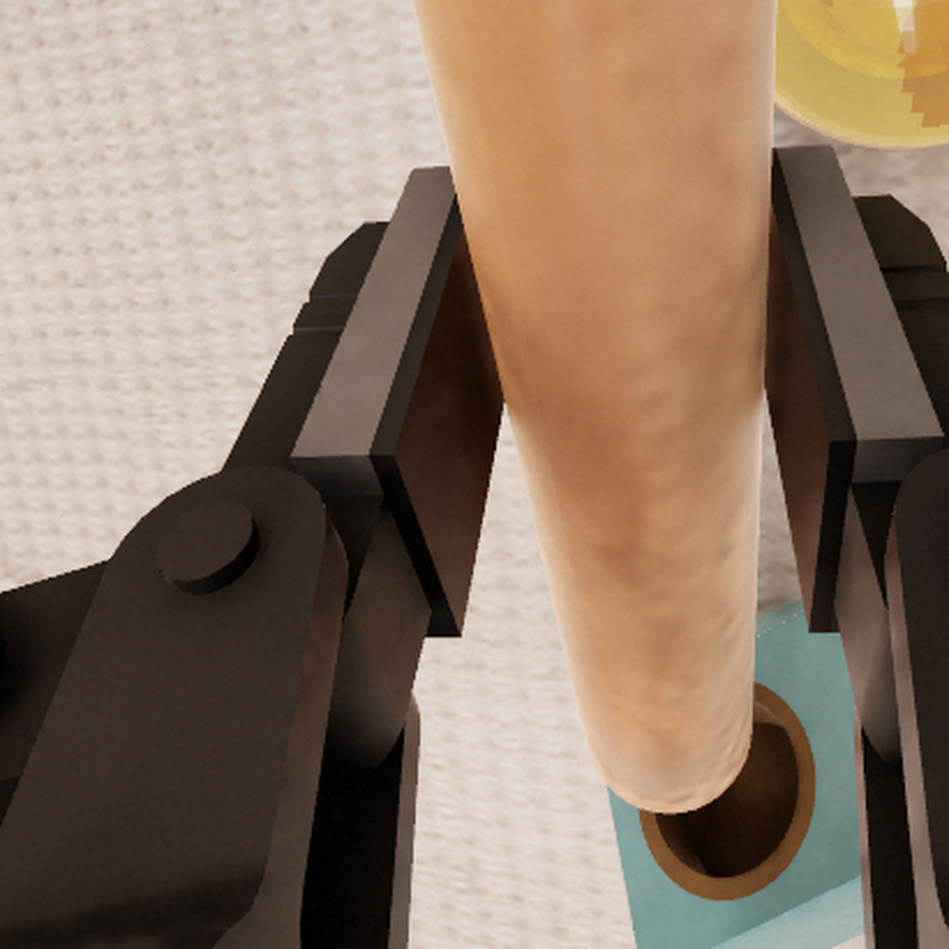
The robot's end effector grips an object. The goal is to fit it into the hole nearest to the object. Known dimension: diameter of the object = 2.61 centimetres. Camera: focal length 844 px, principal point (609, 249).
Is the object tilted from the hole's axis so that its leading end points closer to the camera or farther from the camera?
Farther

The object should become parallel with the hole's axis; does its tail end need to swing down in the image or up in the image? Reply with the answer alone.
Down

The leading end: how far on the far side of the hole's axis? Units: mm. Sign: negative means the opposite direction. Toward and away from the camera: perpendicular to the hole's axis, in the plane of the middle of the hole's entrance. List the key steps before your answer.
Leading end at (667, 720), hole at (722, 780)
Gap along the axis ≈ 19.7 mm
Pushed straight in, it lands at (721, 763)
Its miss has a component of 8.8 px farther from the camera
Scale that way ≈ 5.64 px/mm
Offset = 8.8 / 5.64 = 1.6 mm
Final answer: 1.6

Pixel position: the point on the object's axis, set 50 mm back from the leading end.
(648, 531)

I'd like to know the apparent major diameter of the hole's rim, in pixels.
183 px

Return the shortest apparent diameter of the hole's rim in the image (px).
145 px

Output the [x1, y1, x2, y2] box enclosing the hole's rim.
[652, 695, 798, 877]

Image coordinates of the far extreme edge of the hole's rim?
(666, 736)

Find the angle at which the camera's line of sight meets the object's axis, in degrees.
24°

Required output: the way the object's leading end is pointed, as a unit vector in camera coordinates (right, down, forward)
[0.09, 0.79, 0.60]
